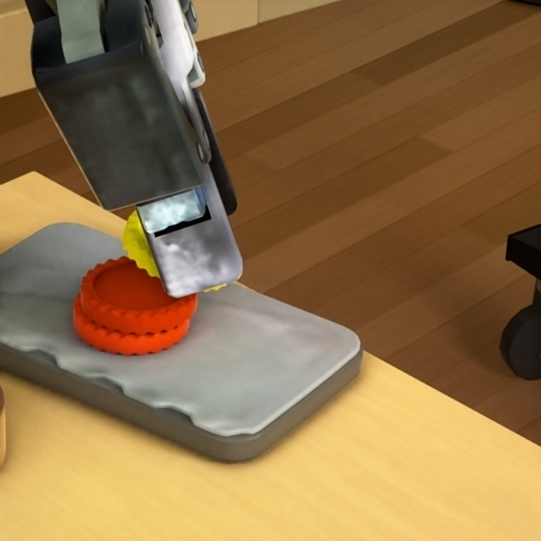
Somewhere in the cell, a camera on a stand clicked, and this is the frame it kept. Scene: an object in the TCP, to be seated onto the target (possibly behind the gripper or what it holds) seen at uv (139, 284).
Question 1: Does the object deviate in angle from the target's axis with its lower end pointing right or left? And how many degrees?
19° left

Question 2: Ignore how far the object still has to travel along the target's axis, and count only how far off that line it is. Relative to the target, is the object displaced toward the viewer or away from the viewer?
Away from the viewer
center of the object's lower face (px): (175, 257)
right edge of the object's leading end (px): (230, 274)
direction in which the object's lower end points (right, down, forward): [-0.37, 0.80, 0.48]
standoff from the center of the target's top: 8.2 mm
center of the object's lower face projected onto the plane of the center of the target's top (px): (175, 282)
